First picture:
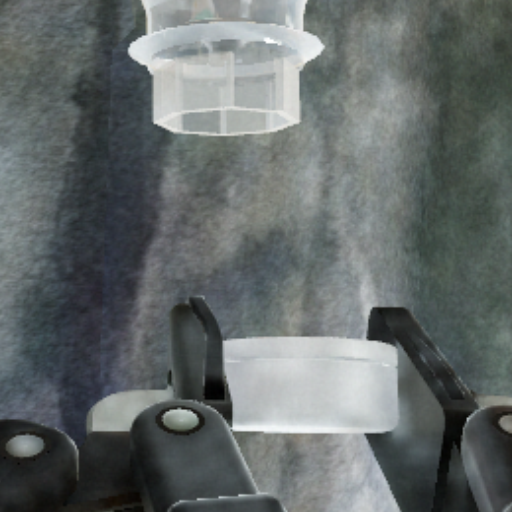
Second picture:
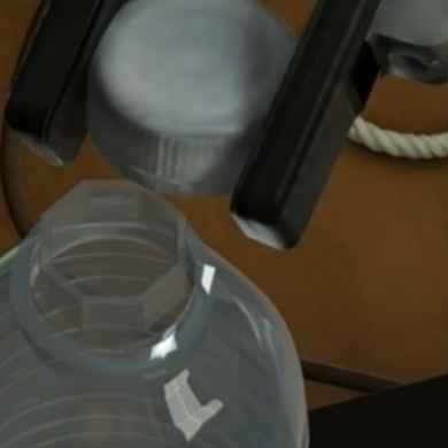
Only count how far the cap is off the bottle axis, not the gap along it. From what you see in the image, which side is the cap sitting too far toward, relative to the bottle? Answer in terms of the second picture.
The right
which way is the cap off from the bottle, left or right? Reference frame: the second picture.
right
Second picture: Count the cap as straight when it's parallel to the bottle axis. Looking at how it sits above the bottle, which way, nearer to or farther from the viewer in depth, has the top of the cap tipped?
Away from the viewer
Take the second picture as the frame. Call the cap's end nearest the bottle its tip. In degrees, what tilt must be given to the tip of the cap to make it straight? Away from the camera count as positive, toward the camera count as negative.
+7.1°
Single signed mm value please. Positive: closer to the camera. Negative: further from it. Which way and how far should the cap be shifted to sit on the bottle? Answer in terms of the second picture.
-2.5
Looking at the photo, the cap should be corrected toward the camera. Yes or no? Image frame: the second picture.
No
